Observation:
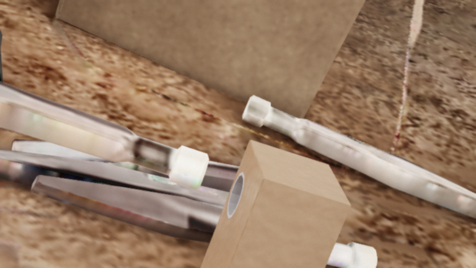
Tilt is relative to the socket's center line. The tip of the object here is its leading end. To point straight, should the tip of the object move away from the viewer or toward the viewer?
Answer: away
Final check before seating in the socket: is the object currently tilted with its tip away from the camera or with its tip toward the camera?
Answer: It is tilted with its tip 8° toward the camera.
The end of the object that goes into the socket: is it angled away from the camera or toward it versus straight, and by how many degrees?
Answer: Toward the camera, 8°
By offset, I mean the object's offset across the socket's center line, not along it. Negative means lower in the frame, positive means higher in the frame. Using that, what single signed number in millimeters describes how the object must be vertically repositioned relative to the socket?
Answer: -6.4 mm
